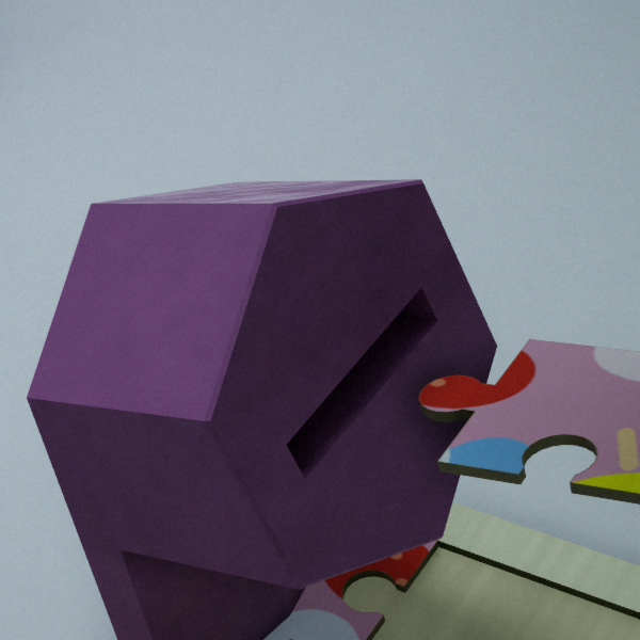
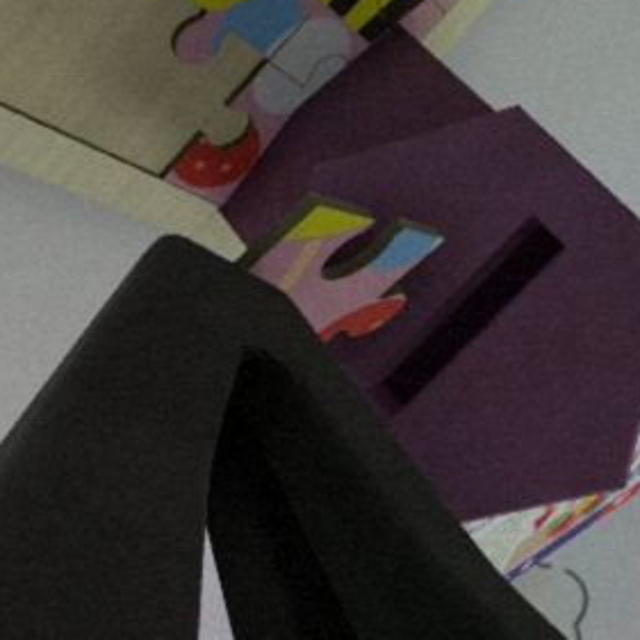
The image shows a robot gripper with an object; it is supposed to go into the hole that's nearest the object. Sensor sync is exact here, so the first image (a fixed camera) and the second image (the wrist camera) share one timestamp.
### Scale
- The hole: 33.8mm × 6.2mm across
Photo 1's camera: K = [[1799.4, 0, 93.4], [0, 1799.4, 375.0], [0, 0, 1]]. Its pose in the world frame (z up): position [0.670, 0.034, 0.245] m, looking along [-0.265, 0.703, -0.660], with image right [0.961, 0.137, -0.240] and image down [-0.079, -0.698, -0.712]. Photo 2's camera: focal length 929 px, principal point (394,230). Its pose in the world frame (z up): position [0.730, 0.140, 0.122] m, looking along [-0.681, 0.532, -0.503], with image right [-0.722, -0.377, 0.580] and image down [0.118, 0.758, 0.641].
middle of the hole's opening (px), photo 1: (364,380)
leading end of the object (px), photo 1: (422,394)
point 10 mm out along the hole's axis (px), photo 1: (421,386)
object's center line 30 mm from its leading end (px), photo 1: (632,421)
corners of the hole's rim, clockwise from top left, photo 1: (421,287), (437,321), (304,478), (286,444)
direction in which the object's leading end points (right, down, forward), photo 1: [-0.80, -0.11, 0.59]
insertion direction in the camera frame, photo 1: [-0.65, -0.07, 0.76]
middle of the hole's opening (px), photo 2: (459,319)
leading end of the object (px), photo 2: (389,311)
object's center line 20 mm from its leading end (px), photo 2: (310,306)
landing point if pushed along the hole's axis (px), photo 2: (394,311)
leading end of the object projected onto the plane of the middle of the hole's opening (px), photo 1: (405,393)
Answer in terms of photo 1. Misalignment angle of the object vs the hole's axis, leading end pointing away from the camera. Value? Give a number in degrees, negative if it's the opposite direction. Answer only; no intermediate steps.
-13
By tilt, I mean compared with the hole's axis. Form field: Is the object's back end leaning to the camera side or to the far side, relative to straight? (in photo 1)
The back end leans 13° to the far side.
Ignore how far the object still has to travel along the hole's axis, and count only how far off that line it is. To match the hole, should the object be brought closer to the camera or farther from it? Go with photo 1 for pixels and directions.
Closer
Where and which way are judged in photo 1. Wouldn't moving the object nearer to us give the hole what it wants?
Yes
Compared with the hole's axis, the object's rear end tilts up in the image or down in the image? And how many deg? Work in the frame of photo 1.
down, 1°
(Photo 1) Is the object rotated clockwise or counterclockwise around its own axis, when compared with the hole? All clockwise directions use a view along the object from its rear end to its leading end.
clockwise
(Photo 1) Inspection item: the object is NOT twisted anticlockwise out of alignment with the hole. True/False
True
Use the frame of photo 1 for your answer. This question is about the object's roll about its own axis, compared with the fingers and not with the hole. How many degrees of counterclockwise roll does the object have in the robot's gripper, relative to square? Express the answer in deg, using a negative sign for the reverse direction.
-1
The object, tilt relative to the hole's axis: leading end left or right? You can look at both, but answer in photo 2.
right
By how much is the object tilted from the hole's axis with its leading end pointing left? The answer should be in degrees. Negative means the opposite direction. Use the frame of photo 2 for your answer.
-13
